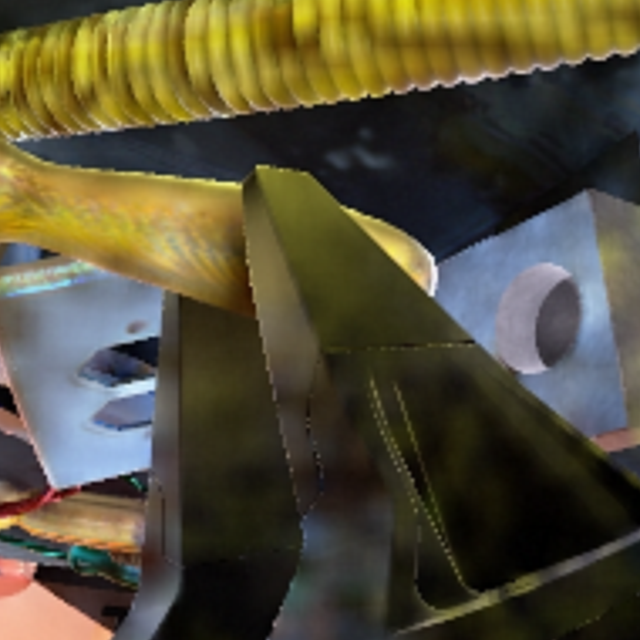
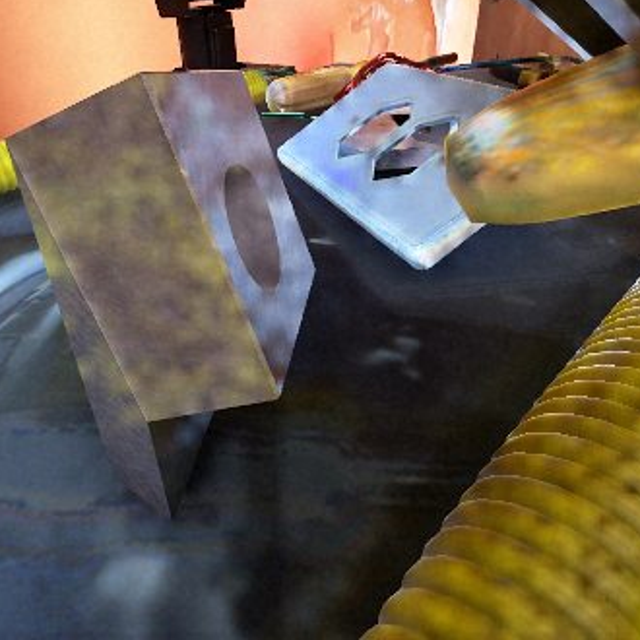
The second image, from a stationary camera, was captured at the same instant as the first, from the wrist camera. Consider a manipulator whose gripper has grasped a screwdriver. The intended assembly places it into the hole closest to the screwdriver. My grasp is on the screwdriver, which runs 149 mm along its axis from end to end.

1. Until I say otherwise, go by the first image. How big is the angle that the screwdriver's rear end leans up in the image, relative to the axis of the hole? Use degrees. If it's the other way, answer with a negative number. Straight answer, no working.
-0.6

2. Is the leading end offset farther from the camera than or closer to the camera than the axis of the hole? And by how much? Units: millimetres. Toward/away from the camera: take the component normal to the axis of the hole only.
2.8 mm farther

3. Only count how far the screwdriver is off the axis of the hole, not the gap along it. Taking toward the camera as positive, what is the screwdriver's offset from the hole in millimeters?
-2.8 mm
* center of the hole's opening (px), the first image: (536, 318)
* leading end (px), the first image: (418, 284)
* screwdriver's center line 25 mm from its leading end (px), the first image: (299, 261)
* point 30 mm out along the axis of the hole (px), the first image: (422, 297)
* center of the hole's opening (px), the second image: (255, 225)
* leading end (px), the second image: (446, 183)
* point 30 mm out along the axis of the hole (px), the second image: (448, 164)
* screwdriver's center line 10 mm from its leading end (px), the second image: (522, 159)
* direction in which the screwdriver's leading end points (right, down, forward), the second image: [-0.89, 0.28, 0.36]
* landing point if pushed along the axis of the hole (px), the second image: (263, 239)
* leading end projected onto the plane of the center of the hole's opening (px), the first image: (528, 305)

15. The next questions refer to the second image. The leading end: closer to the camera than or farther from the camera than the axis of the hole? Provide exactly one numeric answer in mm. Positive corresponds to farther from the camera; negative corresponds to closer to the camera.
2.3

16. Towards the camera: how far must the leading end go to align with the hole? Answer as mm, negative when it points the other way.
2.3
